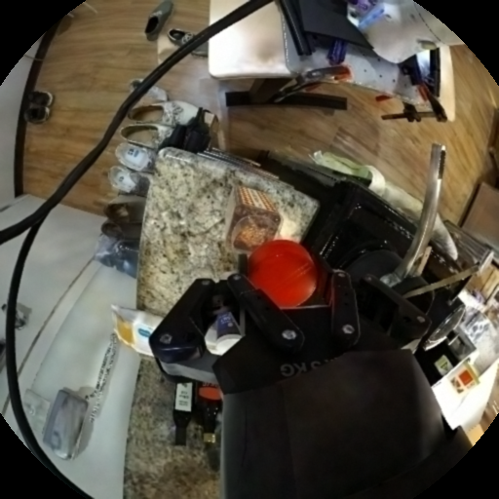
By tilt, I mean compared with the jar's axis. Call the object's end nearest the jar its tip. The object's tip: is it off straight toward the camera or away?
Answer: Away, by 4.4°.
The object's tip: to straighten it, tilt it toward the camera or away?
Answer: Toward, by 4.4°.
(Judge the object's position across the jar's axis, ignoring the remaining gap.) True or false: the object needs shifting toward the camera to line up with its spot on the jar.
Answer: True
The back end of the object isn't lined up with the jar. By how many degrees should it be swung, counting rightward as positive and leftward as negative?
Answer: +2.9°
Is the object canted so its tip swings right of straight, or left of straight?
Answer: Right
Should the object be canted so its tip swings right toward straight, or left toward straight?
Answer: Left
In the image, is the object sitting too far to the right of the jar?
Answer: Yes
